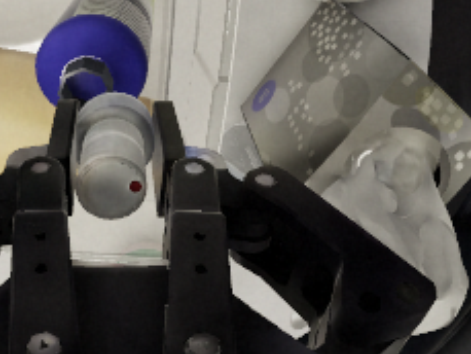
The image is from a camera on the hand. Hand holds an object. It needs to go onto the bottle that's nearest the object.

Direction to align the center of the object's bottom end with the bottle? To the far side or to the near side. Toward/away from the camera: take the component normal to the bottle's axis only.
far side

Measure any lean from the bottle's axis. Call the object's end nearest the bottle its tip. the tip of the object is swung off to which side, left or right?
left

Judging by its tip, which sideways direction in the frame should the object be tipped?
Right

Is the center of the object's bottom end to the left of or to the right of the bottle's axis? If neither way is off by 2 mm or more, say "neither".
right

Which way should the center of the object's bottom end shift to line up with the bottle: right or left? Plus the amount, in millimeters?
13 mm left

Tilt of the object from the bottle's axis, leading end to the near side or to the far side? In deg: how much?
13° to the far side

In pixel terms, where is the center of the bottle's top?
x=84, y=93

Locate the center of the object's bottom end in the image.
x=114, y=129

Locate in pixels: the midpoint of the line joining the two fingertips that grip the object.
x=114, y=123

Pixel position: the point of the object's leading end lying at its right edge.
x=153, y=135

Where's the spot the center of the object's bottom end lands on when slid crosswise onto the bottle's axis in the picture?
x=76, y=130

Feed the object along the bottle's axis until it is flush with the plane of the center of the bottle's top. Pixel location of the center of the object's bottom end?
x=117, y=92
